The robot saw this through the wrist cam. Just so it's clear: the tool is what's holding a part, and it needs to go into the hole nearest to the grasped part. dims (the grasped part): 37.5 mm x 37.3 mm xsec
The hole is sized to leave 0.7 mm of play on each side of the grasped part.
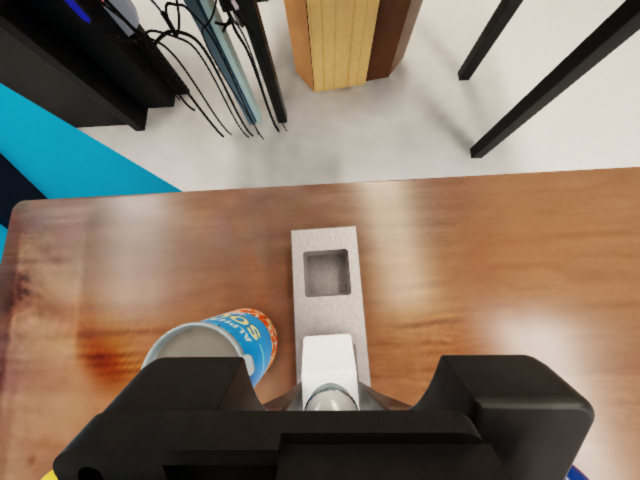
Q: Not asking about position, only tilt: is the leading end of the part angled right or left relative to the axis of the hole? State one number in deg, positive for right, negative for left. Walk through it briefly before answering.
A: Leading end at (328, 359)
50 mm back along its center line: (330, 397)
If it were straight, that would be at (327, 390)
The difference has a component of 3.2 px right
At about 1.8 px/mm, that's 3.2 / 1.8 = 1.8 mm
Its back end leans asin(1.8 / 50) = 2° that way, so its leading end points left
Answer: -2
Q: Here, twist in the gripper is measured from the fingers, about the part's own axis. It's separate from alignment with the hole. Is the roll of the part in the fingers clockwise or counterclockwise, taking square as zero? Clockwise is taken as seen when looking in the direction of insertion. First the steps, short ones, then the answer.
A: Across its leading end, its midline runs from (304, 360) to (352, 357)
Square in the fingers, that would run from (304, 359) to (352, 359)
So it's rolled about 3° counterclockwise
Answer: counterclockwise
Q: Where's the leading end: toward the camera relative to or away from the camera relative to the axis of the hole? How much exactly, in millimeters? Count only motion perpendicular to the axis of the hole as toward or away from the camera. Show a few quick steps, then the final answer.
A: Leading end at (328, 359), hole at (333, 370)
Gap along the axis ≈ 3.2 mm
Pushed straight in, it lands at (328, 357)
Its miss has a component of 12.2 px toward the camera
Scale that way ≈ 1.37 px/mm
Offset = 12.2 / 1.37 = 8.9 mm
Answer: 8.9 mm toward
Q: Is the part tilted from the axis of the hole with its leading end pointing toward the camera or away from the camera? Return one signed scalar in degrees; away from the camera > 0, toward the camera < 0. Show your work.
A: If it were straight, the part would be seen about 18° from end-on
It's seen about 22° from end-on
Its back end leans 22 - 18 = 4° away from the camera, so its leading end points toward the camera
Answer: -4
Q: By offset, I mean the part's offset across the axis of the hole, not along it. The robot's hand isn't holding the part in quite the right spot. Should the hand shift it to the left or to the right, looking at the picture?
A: It should shift it to the right.
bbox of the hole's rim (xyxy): [307, 342, 360, 398]
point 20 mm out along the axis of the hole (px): (333, 381)
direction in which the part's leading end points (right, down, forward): [0.02, 0.11, 0.99]
